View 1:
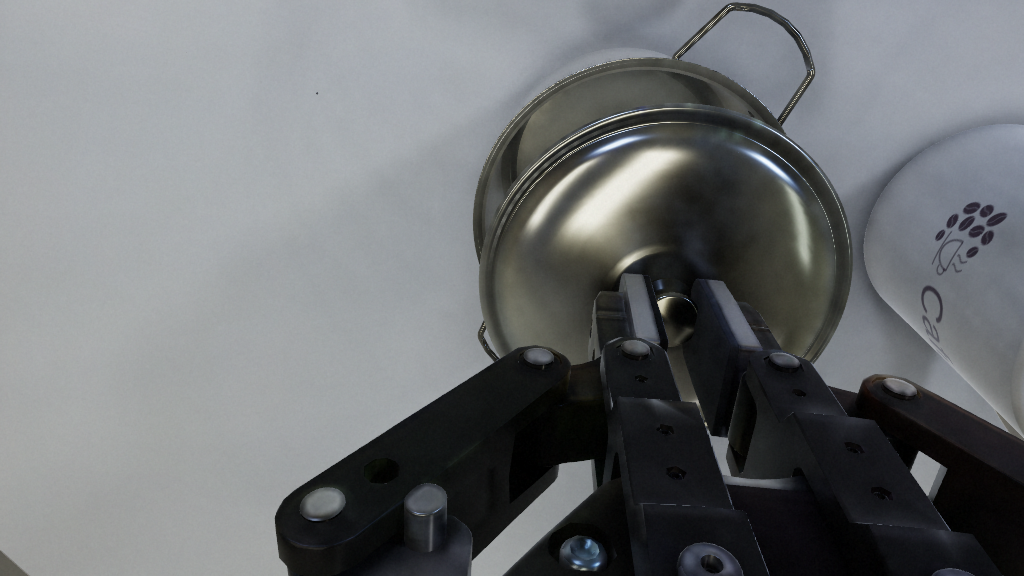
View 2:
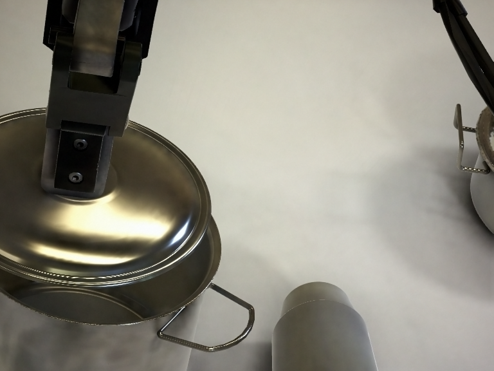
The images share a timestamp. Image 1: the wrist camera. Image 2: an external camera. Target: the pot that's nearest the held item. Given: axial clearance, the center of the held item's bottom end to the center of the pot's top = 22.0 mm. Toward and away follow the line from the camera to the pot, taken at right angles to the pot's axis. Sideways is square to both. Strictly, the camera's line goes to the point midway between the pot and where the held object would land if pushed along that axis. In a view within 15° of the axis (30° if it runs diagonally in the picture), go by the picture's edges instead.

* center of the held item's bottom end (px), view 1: (660, 289)
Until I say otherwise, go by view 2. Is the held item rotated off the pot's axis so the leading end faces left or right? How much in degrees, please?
right, 0.5°
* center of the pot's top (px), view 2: (93, 232)
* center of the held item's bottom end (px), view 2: (75, 193)
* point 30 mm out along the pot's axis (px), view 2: (103, 168)
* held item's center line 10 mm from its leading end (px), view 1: (665, 306)
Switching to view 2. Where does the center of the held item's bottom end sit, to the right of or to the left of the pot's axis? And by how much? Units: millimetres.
left, 8 mm
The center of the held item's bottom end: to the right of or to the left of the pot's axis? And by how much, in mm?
left, 8 mm
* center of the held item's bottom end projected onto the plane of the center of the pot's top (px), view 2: (68, 239)
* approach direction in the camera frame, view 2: [-0.18, 0.76, 0.63]
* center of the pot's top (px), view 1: (634, 229)
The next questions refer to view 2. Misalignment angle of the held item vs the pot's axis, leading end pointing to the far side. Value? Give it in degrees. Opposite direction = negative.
-0.4
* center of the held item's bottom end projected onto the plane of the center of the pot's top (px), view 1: (649, 258)
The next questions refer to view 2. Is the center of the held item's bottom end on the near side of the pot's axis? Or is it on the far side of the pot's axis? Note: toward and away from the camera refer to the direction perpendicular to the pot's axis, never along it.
near side
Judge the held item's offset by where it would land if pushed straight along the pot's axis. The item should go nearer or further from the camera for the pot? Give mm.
Further, 6 mm.
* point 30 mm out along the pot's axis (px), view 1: (647, 270)
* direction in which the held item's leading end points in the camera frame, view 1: [0.07, -0.43, 0.90]
